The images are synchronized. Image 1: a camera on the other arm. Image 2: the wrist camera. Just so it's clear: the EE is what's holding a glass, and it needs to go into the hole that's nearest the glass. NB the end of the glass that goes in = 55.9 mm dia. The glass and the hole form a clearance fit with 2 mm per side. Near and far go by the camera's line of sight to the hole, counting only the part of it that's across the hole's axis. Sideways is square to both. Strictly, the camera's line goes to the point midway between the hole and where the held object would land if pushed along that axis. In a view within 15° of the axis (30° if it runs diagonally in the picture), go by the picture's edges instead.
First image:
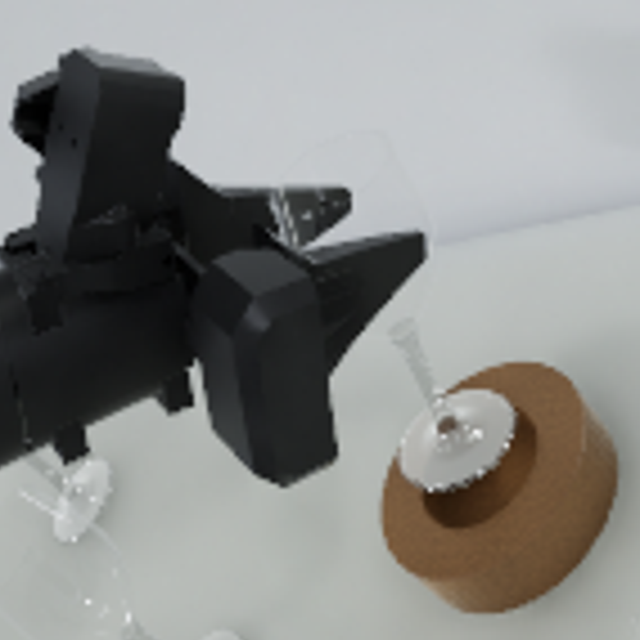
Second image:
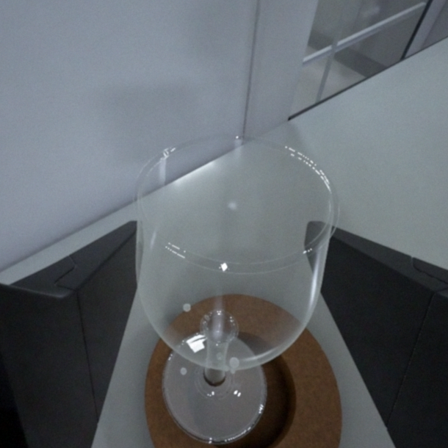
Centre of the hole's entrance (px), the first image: (478, 465)
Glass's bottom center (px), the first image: (457, 441)
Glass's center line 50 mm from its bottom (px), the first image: (413, 355)
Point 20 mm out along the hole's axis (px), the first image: (453, 438)
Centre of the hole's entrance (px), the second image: (240, 388)
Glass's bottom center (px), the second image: (213, 381)
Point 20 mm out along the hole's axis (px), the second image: (243, 383)
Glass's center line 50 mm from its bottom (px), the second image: (217, 342)
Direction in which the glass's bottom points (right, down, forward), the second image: [0.03, 0.73, 0.69]
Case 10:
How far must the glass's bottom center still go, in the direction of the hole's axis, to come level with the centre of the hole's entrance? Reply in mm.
Unclear from this far: roughly 2 to 24 mm. A closer look would settle it.
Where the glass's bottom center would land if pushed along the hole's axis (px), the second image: (213, 382)
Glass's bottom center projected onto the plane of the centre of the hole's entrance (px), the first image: (463, 447)
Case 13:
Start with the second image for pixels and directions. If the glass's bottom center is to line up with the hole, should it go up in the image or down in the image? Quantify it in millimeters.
Down, 3 mm
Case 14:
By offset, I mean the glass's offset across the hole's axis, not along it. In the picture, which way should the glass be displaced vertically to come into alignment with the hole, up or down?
Down
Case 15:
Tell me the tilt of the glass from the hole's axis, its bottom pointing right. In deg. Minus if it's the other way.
-2
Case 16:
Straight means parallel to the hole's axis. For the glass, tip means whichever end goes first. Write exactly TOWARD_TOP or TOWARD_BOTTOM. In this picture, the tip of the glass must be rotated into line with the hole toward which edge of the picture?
TOWARD_TOP
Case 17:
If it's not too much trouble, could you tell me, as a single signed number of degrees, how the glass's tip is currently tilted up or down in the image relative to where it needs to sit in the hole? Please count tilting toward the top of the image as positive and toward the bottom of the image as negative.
-11°
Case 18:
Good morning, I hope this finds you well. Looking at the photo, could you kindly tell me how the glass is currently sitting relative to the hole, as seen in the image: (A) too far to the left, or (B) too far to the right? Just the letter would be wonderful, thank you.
A
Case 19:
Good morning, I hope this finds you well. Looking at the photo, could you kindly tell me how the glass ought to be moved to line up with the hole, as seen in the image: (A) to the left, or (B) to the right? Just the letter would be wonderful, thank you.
B
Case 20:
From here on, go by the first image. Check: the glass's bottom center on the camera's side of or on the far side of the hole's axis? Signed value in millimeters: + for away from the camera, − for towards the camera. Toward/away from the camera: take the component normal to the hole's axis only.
+15
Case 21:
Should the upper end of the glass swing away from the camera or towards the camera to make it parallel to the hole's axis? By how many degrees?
0 degrees
